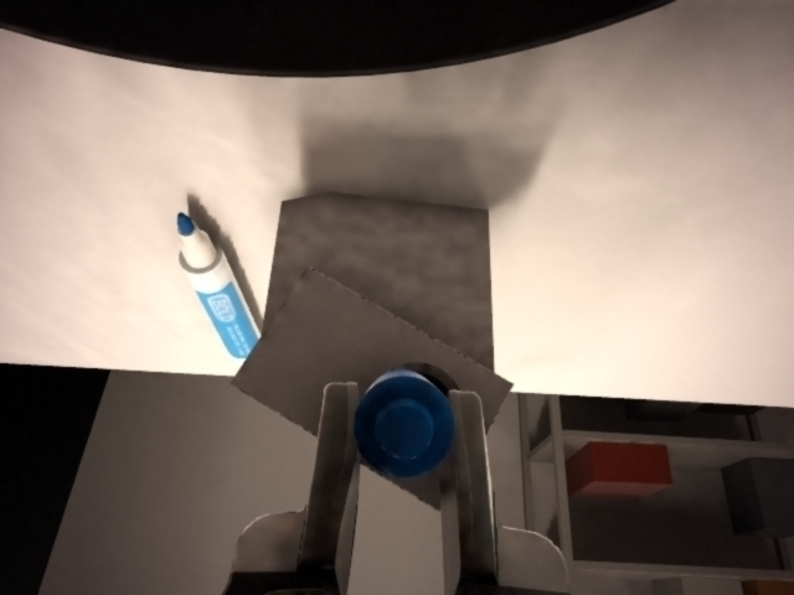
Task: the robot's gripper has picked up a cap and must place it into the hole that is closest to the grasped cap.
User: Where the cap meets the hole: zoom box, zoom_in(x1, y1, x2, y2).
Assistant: zoom_in(280, 270, 520, 510)
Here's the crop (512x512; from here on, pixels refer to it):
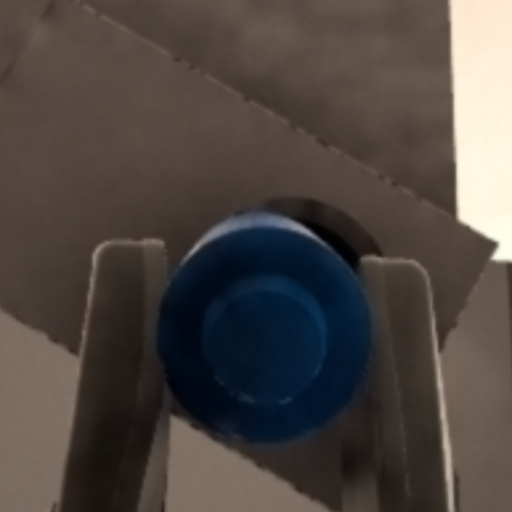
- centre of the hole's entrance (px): (292, 297)
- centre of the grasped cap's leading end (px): (259, 291)
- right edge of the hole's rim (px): (393, 297)
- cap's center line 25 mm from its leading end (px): (264, 339)
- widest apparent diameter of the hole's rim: 206 px
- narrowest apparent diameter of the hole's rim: 201 px
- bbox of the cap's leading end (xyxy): [180, 212, 338, 371]
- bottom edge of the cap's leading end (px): (259, 371)
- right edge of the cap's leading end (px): (338, 292)
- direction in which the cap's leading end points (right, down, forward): [-0.01, 0.01, 1.00]
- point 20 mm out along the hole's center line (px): (302, 281)
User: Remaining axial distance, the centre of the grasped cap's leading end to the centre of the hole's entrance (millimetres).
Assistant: Hard to tell when looking along the axis: about 6 to 22 mm. A side view would settle it.
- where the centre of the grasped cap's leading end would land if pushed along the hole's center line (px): (256, 302)
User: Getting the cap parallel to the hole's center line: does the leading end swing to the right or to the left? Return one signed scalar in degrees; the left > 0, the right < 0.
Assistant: 0
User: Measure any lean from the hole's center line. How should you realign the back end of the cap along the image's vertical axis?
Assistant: Tilt it up
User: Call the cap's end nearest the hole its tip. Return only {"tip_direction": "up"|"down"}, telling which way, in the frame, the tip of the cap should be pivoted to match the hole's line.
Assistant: {"tip_direction": "down"}
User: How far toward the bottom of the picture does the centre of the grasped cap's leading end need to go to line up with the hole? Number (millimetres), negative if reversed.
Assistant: -1
